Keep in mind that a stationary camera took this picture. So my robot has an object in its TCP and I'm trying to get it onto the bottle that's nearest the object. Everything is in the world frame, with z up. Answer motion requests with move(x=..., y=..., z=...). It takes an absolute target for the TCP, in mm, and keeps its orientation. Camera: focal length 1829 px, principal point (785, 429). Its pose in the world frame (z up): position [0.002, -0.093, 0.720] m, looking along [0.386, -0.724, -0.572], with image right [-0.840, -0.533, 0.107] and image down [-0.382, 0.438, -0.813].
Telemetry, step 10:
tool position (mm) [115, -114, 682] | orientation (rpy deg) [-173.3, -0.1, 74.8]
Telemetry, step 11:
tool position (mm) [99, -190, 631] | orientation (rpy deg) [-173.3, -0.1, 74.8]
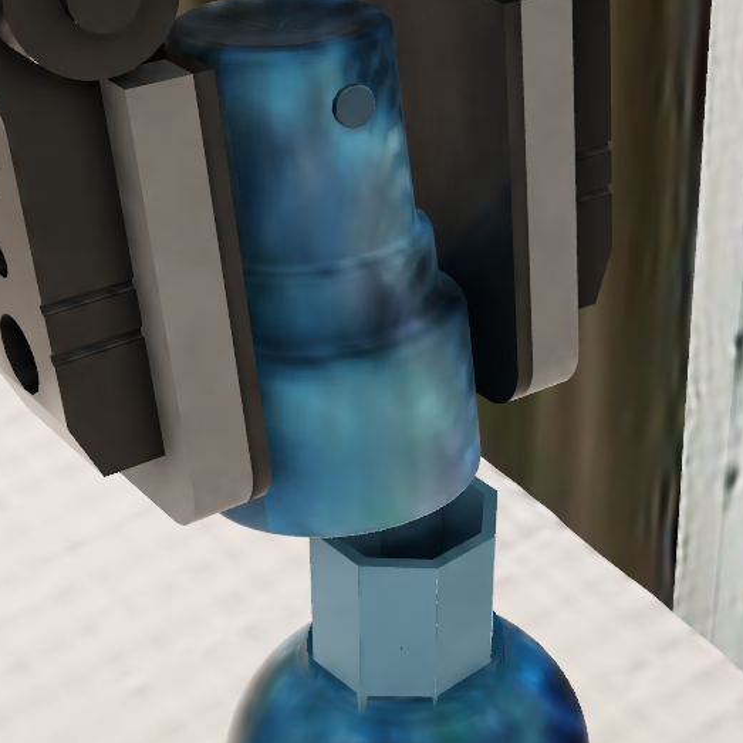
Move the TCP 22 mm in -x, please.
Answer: move(x=77, y=-190, z=631)
